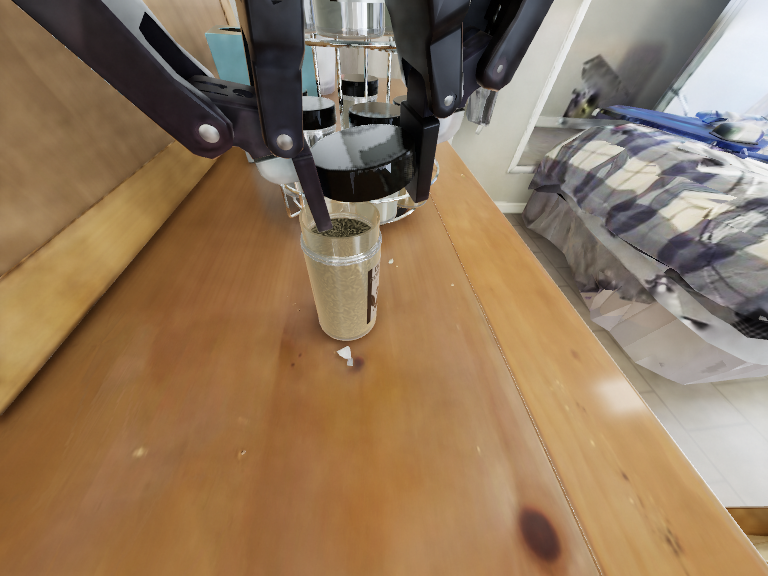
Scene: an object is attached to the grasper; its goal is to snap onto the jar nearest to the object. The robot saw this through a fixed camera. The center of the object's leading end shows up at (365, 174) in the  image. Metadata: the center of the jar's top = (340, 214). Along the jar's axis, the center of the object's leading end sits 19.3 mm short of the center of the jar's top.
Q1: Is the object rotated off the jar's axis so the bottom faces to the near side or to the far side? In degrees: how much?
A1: Far side, 1°

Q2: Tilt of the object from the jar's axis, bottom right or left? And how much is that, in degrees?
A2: Right, 11°

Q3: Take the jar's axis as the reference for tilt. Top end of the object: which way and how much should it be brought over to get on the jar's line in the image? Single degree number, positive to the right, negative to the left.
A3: 11°

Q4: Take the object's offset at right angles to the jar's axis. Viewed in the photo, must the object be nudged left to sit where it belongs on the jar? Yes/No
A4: Yes

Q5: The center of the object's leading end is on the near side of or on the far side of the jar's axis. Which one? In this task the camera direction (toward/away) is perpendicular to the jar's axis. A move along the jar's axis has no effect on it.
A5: Far side
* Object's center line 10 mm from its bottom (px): (361, 151)
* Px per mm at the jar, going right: 2.0
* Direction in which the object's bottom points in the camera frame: [0.12, 0.63, 0.77]
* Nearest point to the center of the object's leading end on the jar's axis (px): (337, 175)
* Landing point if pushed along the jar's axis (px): (365, 212)
